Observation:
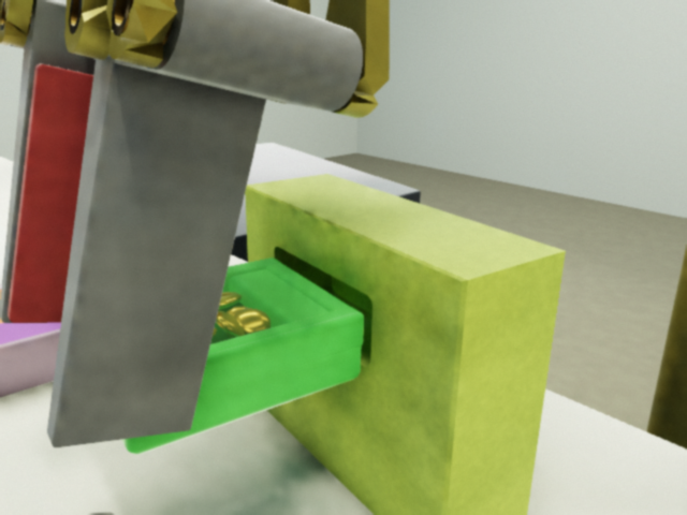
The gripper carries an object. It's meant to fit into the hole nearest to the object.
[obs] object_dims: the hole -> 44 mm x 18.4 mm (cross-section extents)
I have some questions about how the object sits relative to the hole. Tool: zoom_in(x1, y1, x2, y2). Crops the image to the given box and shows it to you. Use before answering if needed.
zoom_in(170, 190, 400, 420)
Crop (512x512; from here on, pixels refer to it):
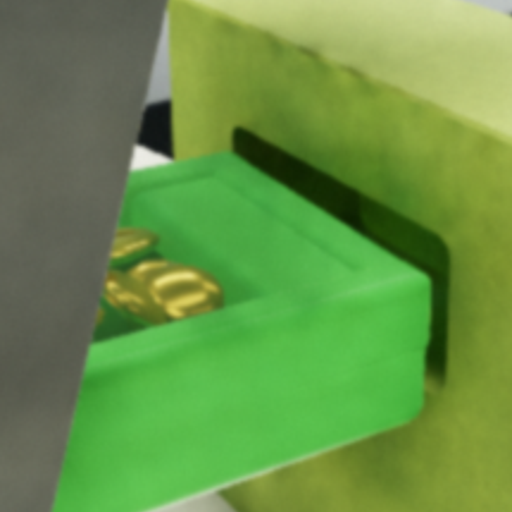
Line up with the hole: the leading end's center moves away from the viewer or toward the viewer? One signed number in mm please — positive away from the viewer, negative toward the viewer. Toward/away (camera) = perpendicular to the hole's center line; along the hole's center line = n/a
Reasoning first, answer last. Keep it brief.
Leading end at (324, 271), hole at (329, 250)
Gap along the axis ≈ 0.9 mm
Pushed straight in, it lands at (330, 269)
Its miss has a component of 3.8 px away from the viewer
Scale that way ≈ 4.38 px/mm
Offset = 3.8 / 4.38 = 0.9 mm
So: -0.9
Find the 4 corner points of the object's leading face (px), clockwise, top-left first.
(232, 145), (438, 274), (432, 420), (234, 269)
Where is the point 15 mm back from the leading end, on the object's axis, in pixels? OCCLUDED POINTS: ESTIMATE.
(206, 302)
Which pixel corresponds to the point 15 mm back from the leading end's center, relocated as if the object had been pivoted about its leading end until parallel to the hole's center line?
(208, 304)
